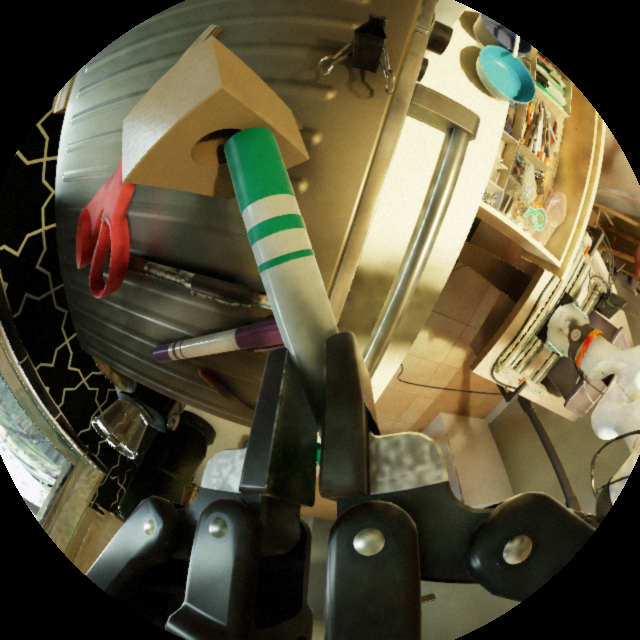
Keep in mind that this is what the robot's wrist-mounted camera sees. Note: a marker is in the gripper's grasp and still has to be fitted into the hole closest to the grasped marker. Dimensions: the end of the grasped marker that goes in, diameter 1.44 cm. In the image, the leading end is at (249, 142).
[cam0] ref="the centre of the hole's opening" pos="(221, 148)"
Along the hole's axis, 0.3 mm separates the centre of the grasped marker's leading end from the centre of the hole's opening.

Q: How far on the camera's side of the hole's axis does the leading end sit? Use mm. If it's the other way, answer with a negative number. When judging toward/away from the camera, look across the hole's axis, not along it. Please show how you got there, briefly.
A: Leading end at (249, 142), hole at (221, 148)
Gap along the axis ≈ 0.3 mm
Pushed straight in, it lands at (249, 142)
Its miss has a component of 1.8 px farther from the camera
Scale that way ≈ 1.92 px/mm
Offset = 1.8 / 1.92 = 0.9 mm
Answer: -0.9

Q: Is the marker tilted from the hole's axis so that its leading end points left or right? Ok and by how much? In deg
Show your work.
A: Leading end at (249, 142)
50 mm back along its center line: (302, 311)
If it were straight, that would be at (299, 311)
The difference has a component of 2.6 px right
At about 3.96 px/mm, that's 2.6 / 3.96 = 0.7 mm
Its rear end leans asin(0.7 / 50) = 1° that way, so its leading end points left
Answer: Left, 1 deg

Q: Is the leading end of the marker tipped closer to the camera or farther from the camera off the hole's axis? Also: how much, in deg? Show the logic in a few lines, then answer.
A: Leading end at (249, 142)
50 mm back along its center line: (302, 311)
If it were straight, that would be at (299, 311)
The difference has a component of 0.4 px closer to the camera
At about 0.54 px/mm, that's 0.4 / 0.54 = 0.7 mm
Its rear end leans asin(0.7 / 50) = 1° that way, so its leading end points farther from the camera
Answer: Farther, 1 deg

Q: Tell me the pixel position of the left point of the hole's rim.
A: (192, 158)

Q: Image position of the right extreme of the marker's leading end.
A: (274, 136)

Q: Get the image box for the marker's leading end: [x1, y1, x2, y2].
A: [224, 126, 273, 157]

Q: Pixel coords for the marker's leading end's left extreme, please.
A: (224, 150)

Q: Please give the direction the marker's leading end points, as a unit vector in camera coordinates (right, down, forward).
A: [-0.31, -0.94, -0.16]
